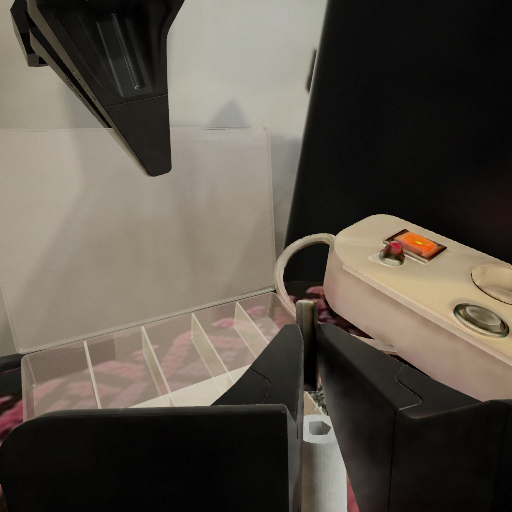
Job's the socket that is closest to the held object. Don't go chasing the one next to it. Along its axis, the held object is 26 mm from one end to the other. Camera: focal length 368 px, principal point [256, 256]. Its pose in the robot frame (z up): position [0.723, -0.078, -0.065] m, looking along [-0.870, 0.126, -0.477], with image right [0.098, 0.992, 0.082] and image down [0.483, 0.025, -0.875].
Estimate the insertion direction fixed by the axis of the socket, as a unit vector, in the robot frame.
[0.41, 0.08, -0.91]
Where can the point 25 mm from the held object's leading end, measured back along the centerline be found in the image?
[306, 304]
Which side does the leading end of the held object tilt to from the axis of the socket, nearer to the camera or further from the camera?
Nearer
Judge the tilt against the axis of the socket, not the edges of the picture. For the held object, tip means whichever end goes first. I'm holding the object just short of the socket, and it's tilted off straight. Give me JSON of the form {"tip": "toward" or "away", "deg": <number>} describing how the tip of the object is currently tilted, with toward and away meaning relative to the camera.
{"tip": "toward", "deg": 5}
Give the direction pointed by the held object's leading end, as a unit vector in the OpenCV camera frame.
[0.04, 1.00, 0.00]
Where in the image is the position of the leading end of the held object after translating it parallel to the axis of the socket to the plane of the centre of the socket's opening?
[310, 424]
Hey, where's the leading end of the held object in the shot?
[309, 388]
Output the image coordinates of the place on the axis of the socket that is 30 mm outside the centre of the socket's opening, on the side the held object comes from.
[314, 328]
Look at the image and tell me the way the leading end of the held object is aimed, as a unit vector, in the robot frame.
[0.48, 0.06, -0.87]
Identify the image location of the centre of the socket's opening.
[317, 427]
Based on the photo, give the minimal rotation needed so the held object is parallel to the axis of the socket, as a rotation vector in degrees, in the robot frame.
[1, 5, 1]
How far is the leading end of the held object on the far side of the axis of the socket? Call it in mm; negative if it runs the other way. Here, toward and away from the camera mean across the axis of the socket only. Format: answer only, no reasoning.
+2
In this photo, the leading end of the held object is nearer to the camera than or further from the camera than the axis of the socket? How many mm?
Further, 2 mm
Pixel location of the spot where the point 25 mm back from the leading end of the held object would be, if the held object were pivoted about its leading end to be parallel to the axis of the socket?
[306, 305]
